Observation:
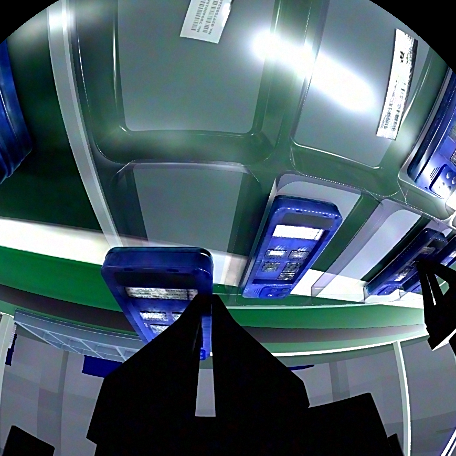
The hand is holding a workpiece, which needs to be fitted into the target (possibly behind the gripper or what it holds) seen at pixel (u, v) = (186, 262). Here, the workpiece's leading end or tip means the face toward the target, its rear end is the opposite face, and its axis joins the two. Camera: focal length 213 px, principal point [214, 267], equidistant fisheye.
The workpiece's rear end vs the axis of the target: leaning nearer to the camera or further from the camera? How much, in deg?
Nearer, 8°
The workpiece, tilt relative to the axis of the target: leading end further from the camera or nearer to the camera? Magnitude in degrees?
Further, 8°
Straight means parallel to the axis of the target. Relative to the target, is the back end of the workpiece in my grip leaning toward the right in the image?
No
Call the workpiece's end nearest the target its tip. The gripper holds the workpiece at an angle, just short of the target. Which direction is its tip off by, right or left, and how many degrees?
Right, 2 degrees
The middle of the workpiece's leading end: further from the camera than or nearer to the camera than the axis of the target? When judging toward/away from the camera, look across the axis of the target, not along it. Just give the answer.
Further
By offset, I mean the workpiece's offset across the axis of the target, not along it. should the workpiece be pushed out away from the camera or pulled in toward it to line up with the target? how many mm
pulled in toward the camera, 8 mm
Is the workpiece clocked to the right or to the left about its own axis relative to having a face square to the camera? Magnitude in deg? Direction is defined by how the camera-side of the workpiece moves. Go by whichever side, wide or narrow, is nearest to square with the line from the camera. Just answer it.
Left, 10°
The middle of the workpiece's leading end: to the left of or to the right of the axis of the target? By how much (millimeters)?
Left, 4 mm
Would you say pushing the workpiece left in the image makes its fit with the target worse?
Yes
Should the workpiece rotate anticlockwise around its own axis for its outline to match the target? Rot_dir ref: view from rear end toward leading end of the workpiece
No
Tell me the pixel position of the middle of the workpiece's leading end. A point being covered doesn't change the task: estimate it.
[176, 313]
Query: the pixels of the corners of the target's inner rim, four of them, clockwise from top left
[102, 172], [268, 175], [227, 305], [150, 302]
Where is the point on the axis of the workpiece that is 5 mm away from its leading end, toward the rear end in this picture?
[175, 319]
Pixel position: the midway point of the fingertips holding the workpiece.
[207, 302]
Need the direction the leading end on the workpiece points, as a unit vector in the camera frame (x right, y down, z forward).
[0.00, -0.75, 0.66]
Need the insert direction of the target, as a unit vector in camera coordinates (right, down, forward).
[0.00, -0.84, 0.55]
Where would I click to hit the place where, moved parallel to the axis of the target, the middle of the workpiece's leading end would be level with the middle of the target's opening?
[180, 268]
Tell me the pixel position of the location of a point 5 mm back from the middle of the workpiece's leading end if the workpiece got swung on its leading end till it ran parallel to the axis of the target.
[175, 319]
